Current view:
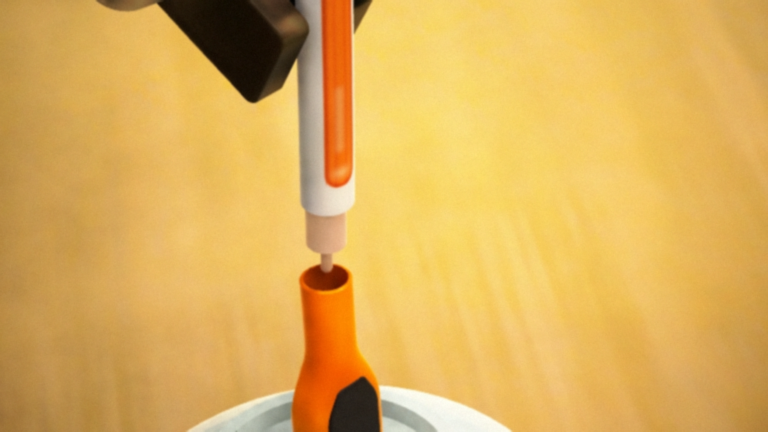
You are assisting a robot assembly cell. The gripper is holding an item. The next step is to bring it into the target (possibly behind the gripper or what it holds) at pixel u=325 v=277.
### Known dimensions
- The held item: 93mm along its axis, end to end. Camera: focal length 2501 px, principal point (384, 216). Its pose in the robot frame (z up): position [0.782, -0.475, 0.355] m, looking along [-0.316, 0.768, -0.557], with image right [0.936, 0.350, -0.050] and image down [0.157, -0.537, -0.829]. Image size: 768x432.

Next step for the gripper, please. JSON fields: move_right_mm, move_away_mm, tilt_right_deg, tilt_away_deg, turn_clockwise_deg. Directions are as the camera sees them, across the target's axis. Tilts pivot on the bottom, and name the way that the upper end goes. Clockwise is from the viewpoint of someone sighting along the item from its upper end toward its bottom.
{"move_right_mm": -0.3, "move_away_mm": -0.1, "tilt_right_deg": -2, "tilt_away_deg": 3, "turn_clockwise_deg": 0}
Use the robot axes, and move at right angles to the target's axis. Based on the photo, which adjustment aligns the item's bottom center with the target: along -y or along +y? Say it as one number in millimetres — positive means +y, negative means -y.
-0.2
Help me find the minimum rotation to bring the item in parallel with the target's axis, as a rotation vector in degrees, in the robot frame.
[-2, -4, 0]
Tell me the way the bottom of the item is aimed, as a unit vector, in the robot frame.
[-0.06, 0.04, -1.00]
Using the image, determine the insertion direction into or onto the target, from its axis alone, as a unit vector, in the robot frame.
[0.00, 0.00, -1.00]
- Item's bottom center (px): (326, 271)
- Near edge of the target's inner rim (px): (326, 290)
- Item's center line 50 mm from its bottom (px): (322, 55)
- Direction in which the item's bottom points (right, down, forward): [0.00, 0.80, 0.60]
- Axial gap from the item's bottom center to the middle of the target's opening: 1.4 mm
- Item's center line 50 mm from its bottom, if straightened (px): (309, 47)
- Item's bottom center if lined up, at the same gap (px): (325, 271)
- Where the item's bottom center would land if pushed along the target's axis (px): (327, 277)
